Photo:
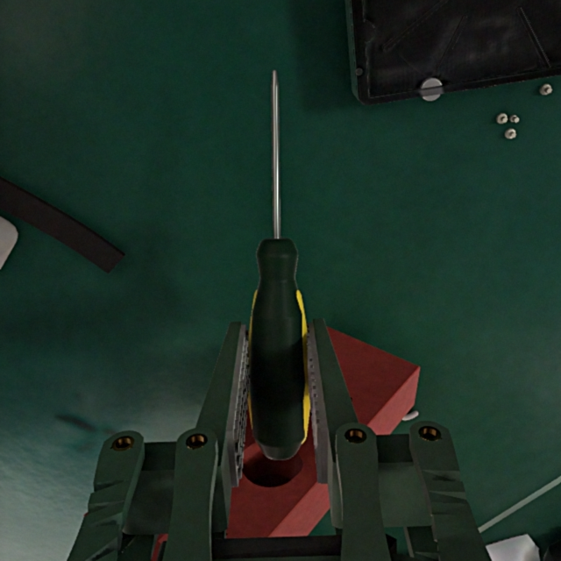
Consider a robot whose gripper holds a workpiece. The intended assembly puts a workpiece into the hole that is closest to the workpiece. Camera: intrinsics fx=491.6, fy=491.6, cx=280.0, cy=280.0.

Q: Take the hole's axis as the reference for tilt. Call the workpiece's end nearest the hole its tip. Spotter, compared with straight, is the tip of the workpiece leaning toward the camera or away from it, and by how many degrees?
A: Toward the camera, 19°

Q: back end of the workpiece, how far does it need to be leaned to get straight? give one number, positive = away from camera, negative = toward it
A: -19°

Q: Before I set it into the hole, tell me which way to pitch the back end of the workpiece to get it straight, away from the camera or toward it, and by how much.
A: Toward the camera by 19°

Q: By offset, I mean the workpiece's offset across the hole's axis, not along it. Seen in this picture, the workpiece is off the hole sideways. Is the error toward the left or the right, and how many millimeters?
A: Toward the right, 4.0 mm

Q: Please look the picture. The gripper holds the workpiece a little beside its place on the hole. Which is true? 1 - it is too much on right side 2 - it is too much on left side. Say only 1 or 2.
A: 1

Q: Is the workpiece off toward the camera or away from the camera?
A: away from the camera
